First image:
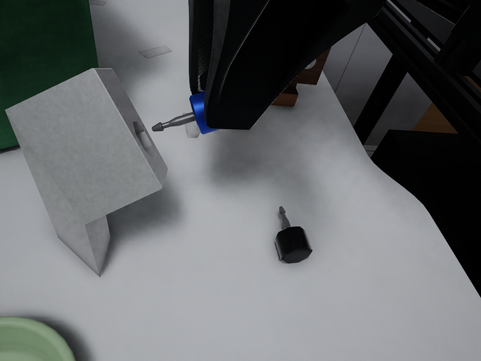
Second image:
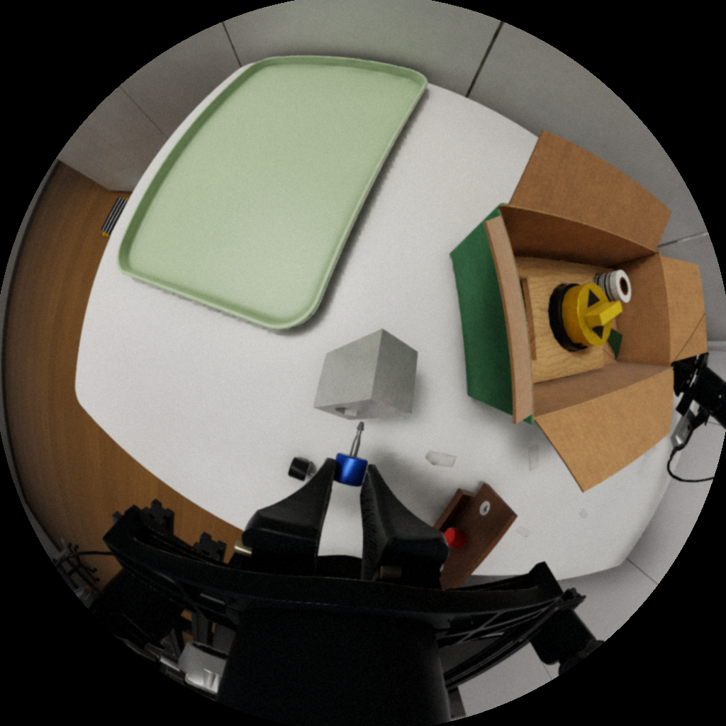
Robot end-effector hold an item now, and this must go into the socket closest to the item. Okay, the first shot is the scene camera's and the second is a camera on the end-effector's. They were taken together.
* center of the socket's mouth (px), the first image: (144, 139)
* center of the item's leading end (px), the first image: (152, 129)
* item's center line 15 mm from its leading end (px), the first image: (185, 119)
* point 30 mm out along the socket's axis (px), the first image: (209, 108)
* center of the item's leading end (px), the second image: (362, 421)
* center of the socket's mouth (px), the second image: (350, 412)
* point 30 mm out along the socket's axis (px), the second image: (339, 467)
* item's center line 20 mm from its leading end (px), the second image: (352, 457)
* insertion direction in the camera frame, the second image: [0.17, -0.90, 0.40]
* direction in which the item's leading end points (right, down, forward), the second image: [0.25, -0.92, 0.30]
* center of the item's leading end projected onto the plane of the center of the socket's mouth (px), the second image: (363, 416)
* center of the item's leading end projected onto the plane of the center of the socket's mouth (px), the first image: (145, 132)
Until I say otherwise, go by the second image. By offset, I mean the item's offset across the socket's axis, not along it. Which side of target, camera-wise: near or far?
Far.
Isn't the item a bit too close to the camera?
No
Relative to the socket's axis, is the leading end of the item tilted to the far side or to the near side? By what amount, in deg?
near side, 6 deg
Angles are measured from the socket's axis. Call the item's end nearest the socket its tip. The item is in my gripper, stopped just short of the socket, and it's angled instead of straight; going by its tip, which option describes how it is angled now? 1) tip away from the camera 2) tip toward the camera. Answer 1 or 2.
2
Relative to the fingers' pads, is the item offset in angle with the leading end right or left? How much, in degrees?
right, 6 deg
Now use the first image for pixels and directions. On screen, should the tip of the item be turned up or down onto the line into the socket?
down
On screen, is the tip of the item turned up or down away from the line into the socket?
up
